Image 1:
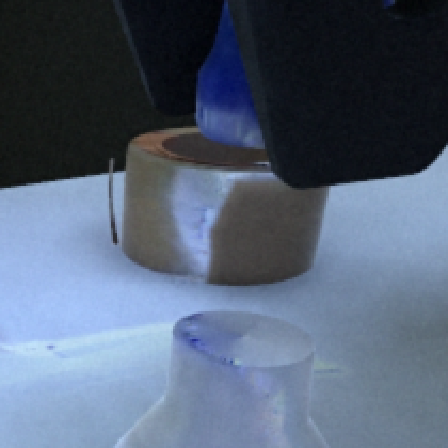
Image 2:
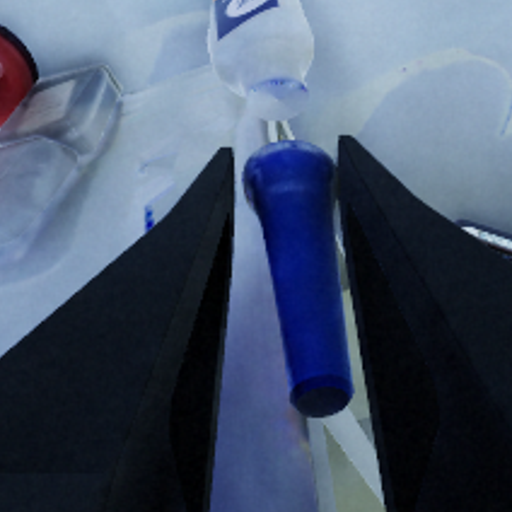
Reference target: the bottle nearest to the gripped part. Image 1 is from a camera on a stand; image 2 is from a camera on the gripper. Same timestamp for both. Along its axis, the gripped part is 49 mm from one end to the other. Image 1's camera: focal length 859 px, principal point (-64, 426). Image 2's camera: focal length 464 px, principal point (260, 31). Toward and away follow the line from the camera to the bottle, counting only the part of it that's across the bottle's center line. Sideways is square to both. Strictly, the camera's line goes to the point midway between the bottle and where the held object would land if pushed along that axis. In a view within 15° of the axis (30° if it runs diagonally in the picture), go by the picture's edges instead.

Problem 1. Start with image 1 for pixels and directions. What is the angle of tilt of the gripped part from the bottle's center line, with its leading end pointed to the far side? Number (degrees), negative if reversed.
4
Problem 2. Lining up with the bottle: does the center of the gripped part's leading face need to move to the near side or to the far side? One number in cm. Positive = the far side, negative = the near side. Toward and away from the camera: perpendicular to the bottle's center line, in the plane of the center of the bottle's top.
-0.08
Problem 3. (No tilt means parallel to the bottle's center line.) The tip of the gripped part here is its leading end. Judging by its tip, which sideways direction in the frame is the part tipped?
Right
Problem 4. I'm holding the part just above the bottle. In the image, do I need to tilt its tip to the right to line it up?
No
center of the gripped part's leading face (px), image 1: (296, 121)
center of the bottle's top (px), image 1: (242, 335)
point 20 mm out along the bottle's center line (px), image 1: (268, 171)
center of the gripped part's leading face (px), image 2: (288, 174)
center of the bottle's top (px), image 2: (277, 99)
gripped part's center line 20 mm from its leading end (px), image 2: (299, 242)
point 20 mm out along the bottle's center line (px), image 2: (286, 151)
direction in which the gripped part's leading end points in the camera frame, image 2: [-0.05, -0.42, 0.91]
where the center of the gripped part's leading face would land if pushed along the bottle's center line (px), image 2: (277, 105)
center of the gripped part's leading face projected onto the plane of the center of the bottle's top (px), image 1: (258, 335)
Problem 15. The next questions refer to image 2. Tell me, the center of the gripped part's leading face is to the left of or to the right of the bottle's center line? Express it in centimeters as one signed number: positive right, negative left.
-0.04
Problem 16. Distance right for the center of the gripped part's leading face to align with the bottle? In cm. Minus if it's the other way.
0.04
